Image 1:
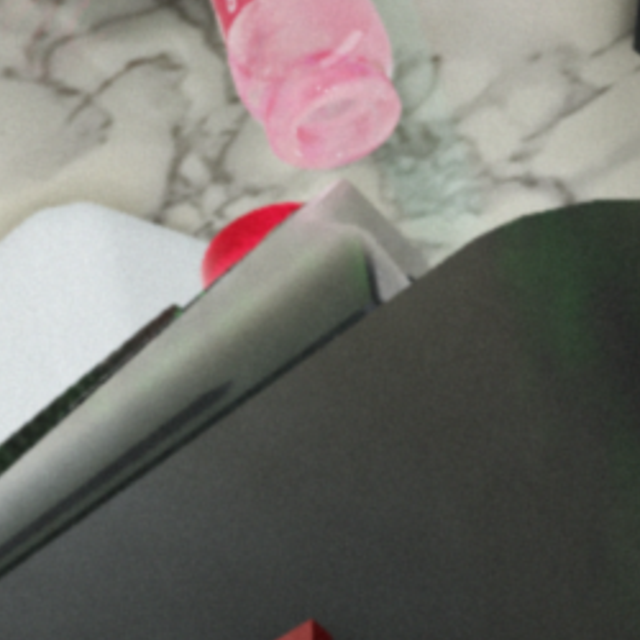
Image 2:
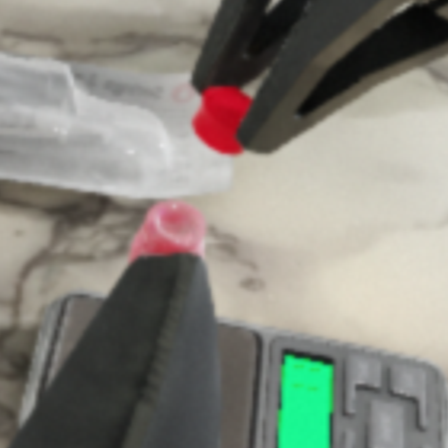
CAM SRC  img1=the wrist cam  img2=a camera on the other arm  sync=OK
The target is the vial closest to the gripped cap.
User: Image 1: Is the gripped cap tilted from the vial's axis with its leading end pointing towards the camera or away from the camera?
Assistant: Away
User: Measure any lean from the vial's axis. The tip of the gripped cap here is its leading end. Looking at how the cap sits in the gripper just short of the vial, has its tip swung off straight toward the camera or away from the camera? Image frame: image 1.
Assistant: Its tip has swung 15° away from the camera.
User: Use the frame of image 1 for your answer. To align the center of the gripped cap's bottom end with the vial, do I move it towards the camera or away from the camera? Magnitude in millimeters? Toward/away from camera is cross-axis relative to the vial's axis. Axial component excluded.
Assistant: Away, 8.7 mm
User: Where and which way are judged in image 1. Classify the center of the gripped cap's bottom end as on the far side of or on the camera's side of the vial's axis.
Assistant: Camera's side
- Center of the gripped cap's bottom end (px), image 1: [279, 262]
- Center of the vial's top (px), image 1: [336, 129]
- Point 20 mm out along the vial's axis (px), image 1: [390, 275]
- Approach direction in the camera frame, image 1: [-0.22, -0.78, 0.58]
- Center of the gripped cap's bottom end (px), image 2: [218, 133]
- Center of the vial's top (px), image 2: [176, 220]
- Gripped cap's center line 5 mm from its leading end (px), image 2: [227, 119]
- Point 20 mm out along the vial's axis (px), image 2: [194, 159]
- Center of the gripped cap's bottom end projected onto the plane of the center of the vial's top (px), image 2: [202, 191]
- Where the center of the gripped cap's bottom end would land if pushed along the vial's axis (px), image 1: [233, 115]
